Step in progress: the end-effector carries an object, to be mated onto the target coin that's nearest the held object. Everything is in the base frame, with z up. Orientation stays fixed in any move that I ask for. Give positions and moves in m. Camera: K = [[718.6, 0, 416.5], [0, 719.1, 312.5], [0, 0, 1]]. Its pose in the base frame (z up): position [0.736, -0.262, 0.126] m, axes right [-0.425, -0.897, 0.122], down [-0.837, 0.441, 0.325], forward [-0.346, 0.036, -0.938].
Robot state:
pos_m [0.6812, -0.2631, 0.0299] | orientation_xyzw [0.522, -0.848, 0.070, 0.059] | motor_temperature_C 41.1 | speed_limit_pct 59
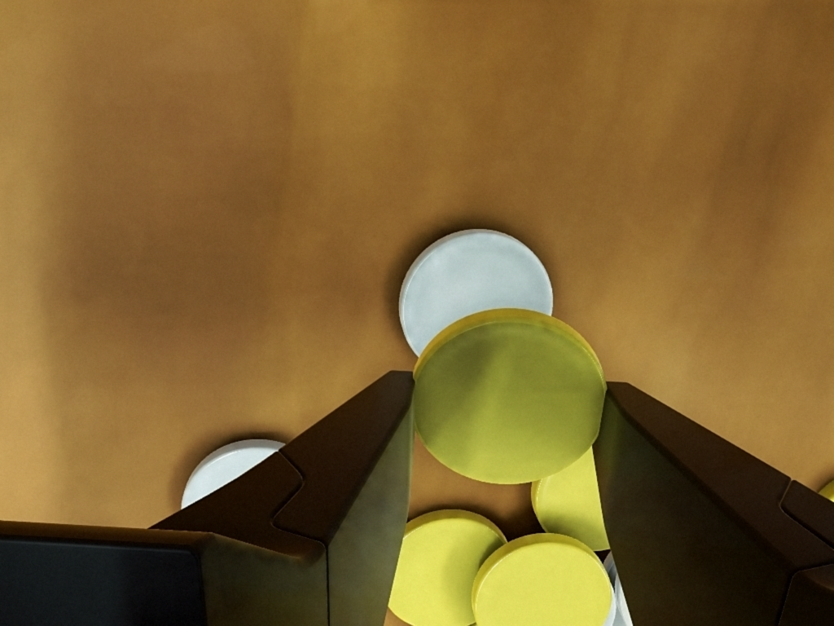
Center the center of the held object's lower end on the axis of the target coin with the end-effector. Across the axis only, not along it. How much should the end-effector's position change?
[0.0028, -0.0027, 0.0000]
